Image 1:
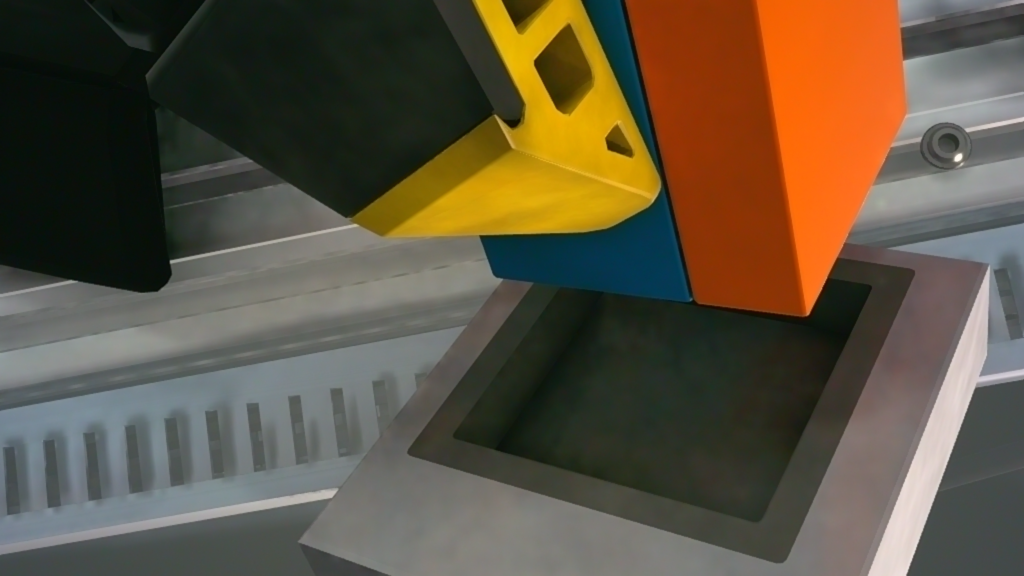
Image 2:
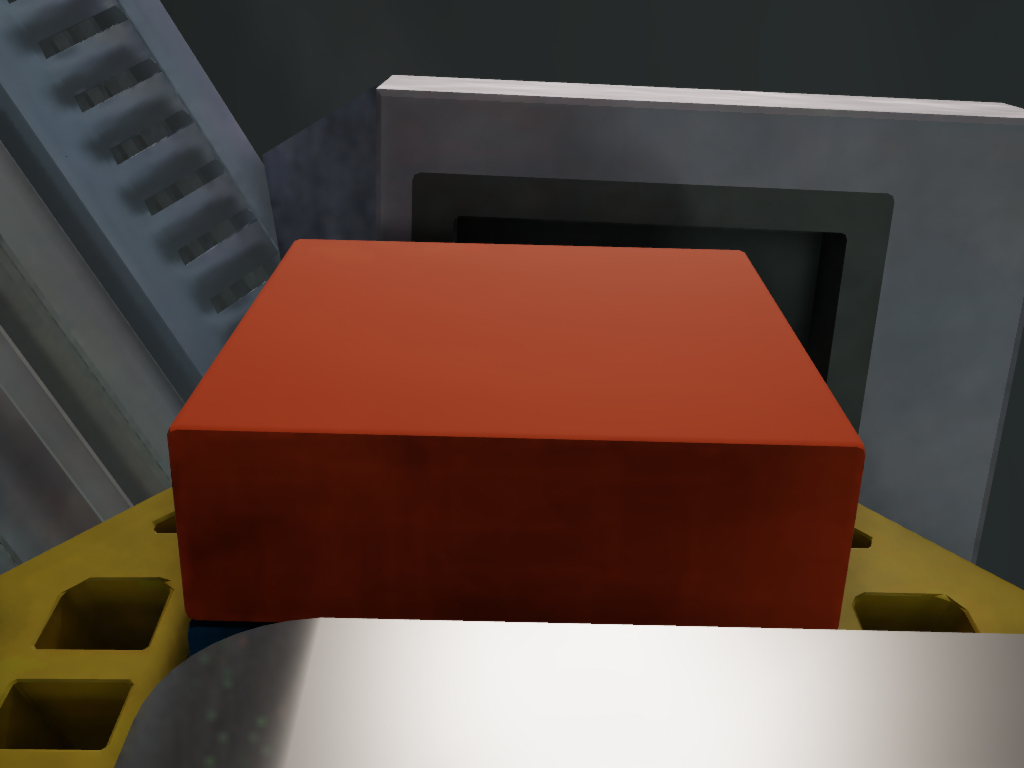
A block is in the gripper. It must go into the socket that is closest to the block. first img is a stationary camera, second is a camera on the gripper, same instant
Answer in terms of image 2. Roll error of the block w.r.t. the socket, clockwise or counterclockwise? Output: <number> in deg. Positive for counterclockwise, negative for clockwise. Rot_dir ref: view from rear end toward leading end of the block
1

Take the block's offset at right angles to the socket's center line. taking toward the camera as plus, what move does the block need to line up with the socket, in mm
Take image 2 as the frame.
-6.0 mm

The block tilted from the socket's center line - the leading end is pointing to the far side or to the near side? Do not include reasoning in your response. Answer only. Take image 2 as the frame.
Near side

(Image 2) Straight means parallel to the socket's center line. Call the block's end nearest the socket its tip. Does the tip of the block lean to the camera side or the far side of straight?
It leans to the camera side, by 3°.

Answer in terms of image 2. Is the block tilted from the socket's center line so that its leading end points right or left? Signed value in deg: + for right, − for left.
1

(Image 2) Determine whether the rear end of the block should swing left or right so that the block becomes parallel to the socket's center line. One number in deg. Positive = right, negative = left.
1
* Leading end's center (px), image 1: (703, 195)
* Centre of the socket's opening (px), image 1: (664, 360)
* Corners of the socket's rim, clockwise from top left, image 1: (594, 239), (873, 285), (759, 523), (450, 437)
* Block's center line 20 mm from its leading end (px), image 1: (682, 95)
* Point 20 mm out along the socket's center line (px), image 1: (647, 273)
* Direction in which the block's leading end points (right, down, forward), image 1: [0.27, 0.77, 0.58]
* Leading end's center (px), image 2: (514, 446)
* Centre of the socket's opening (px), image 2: (635, 408)
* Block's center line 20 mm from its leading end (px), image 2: (512, 521)
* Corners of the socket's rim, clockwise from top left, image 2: (453, 215), (848, 233), (798, 580), (443, 566)
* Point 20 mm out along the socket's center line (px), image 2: (649, 460)
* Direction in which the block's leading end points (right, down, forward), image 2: [0.01, -0.39, 0.92]
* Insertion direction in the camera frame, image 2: [0.01, -0.34, 0.94]
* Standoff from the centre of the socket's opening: 23.2 mm
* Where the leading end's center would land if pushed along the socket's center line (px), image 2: (514, 386)
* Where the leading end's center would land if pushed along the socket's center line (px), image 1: (718, 296)

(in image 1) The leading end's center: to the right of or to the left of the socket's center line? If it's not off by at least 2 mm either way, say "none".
Right

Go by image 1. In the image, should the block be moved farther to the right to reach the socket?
No
